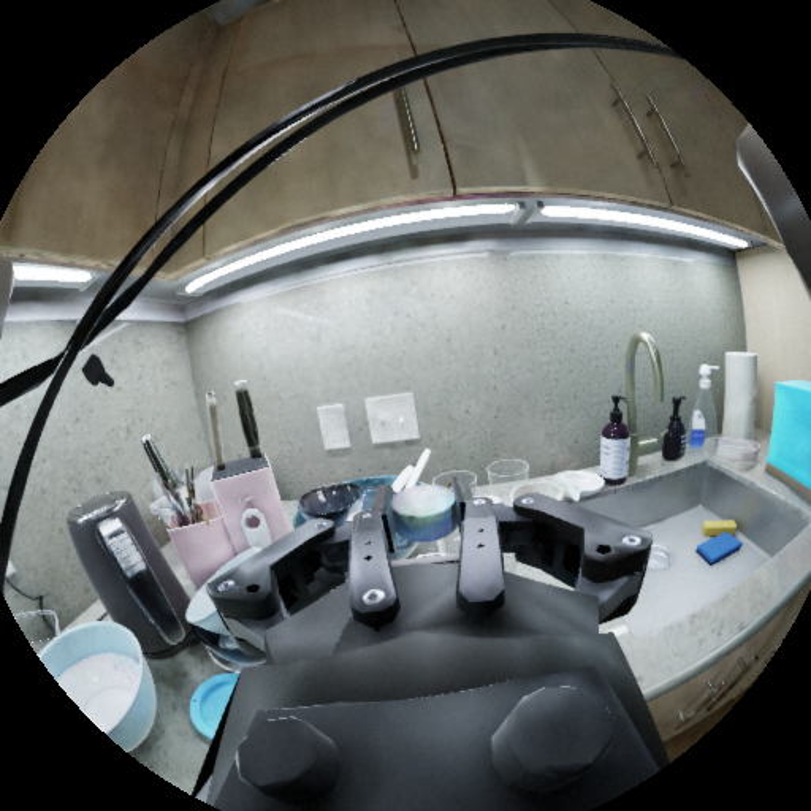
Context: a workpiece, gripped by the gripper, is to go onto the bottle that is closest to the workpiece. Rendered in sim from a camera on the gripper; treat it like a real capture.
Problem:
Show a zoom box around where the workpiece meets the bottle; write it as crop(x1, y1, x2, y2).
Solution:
crop(350, 470, 510, 630)
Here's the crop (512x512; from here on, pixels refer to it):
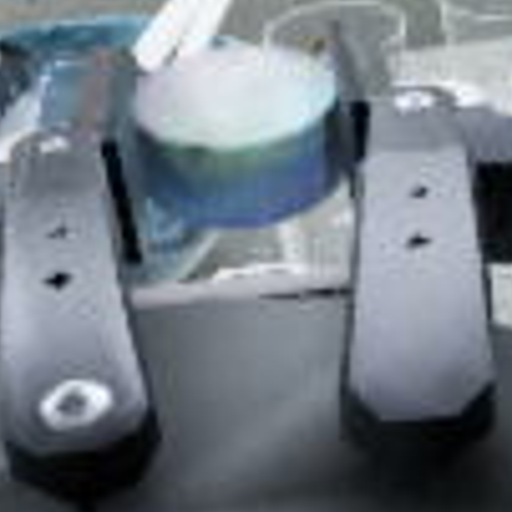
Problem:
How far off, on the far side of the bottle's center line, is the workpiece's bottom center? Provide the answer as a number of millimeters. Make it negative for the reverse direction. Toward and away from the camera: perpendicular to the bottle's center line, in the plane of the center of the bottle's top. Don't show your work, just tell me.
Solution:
15.2
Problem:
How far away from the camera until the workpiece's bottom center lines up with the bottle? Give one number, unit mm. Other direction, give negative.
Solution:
-15.2
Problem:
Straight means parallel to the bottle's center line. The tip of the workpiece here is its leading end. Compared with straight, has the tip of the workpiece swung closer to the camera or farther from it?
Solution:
farther
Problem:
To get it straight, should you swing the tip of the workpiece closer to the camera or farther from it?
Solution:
closer
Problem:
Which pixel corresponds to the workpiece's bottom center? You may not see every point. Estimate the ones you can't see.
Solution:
(244, 168)
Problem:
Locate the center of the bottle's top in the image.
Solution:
(261, 314)
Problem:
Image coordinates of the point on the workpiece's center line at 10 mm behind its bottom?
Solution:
(238, 118)
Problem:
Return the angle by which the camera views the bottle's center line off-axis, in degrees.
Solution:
50
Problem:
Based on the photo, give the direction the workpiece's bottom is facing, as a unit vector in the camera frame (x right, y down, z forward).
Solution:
[0.13, 0.97, 0.22]
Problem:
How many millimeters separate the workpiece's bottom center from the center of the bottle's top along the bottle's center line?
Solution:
19.2 mm
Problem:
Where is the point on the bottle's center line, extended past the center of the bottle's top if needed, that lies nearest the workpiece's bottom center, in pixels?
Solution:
(248, 220)
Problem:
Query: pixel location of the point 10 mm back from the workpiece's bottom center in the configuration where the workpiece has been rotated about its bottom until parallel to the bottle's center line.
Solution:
(237, 116)
